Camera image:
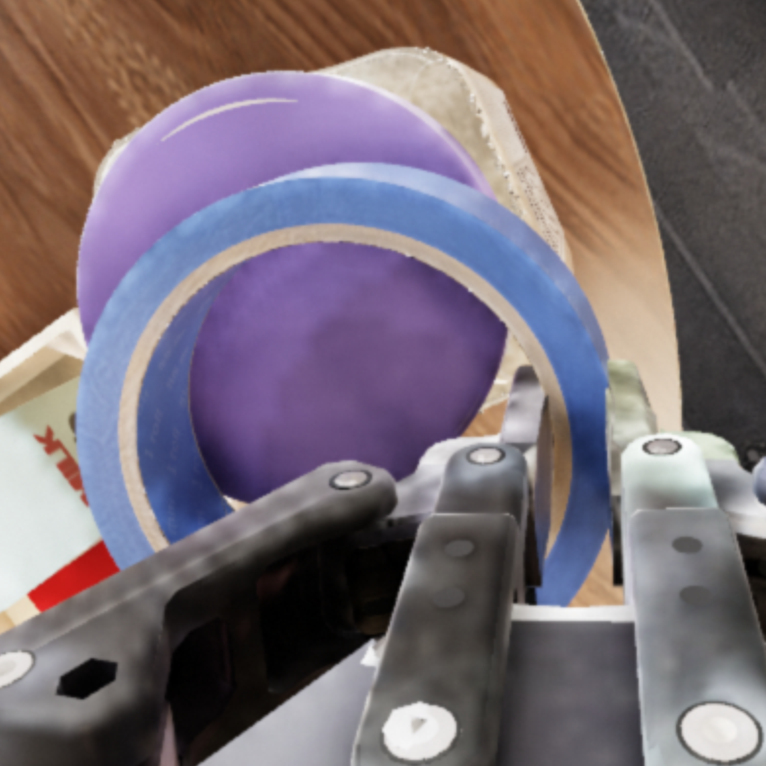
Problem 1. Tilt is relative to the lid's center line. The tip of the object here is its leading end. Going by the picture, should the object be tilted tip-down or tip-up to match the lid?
tip-down
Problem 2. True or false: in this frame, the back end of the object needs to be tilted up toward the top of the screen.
True
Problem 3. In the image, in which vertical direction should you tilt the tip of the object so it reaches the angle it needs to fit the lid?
Down
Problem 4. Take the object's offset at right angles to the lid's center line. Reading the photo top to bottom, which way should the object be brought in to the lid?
Toward the top
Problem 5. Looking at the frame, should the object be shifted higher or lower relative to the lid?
Higher
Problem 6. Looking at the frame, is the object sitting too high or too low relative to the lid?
Too low
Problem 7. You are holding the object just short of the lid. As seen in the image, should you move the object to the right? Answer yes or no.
No
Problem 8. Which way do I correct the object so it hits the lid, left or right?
left
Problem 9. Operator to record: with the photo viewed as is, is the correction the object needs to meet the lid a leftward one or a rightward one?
Leftward
